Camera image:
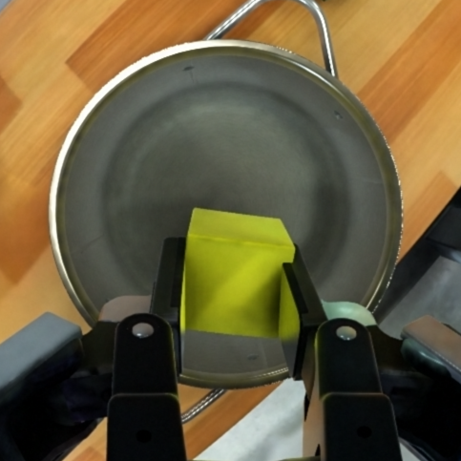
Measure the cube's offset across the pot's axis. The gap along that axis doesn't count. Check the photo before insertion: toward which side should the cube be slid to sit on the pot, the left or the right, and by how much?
The left, 2 mm
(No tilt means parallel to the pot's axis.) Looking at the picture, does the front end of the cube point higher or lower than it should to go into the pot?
higher
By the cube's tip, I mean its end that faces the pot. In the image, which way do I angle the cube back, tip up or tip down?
Tip down
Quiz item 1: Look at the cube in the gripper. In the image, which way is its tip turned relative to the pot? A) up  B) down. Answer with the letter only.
A
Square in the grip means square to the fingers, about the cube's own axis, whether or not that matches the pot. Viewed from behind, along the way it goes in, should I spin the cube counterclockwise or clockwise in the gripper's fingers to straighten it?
counterclockwise
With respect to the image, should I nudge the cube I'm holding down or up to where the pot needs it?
up
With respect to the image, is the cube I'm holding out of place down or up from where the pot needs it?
down
